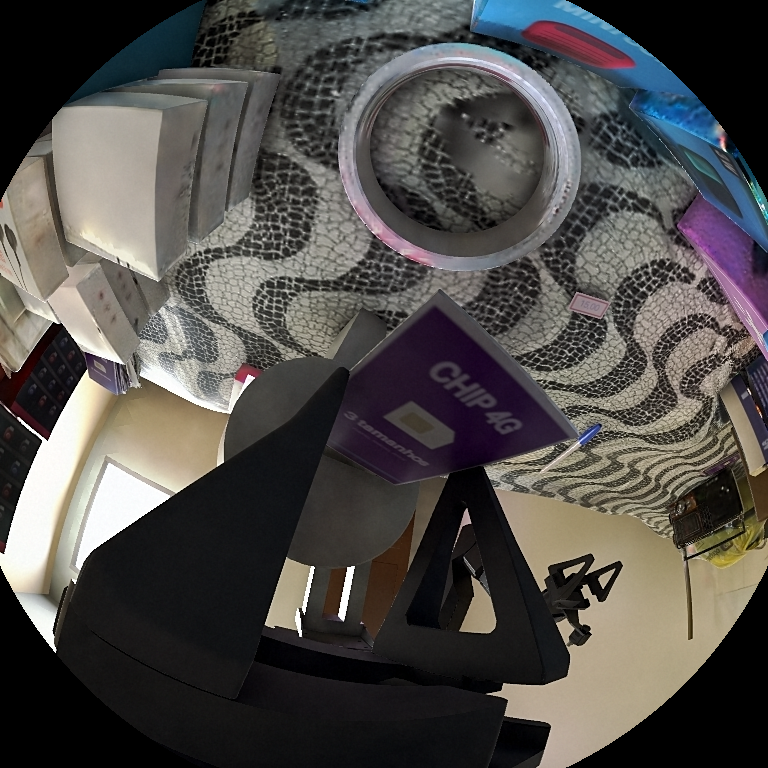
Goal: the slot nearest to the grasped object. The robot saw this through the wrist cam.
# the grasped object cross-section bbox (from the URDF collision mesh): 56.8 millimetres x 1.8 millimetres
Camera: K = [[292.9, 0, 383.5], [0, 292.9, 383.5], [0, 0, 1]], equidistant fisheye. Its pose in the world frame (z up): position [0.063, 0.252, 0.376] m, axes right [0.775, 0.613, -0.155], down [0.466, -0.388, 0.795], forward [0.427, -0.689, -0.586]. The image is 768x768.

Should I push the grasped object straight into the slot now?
Not yet. Swing the grasped object's rear end 4° further from the camera, pivoting on its leading end. Roll it 10° anticlockwise, as seen from its rear end. Shift the grasped object 2.2 mm toward the top of the picture. Then push it straight in.
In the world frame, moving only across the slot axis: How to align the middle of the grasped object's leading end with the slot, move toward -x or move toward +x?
-x
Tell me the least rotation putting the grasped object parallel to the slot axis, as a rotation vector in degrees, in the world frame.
[-3, 0, -2]
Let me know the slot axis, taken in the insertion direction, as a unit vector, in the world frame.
[0.04, -1.00, 0.00]
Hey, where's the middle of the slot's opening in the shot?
x=337, y=455
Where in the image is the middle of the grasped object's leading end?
x=348, y=456
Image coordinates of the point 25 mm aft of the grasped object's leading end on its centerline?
x=376, y=444
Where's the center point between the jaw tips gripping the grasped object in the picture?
x=408, y=428
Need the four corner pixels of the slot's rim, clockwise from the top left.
x=282, y=426, x=387, y=471, x=386, y=479, x=279, y=435
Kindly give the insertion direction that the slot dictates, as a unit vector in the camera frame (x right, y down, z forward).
[-0.58, 0.41, 0.71]
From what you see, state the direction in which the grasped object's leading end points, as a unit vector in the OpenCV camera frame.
[-0.54, 0.38, 0.75]
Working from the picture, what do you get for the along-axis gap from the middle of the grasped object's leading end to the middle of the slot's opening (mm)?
7.9 mm
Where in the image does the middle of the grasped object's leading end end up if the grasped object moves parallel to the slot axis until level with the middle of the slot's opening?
x=340, y=459
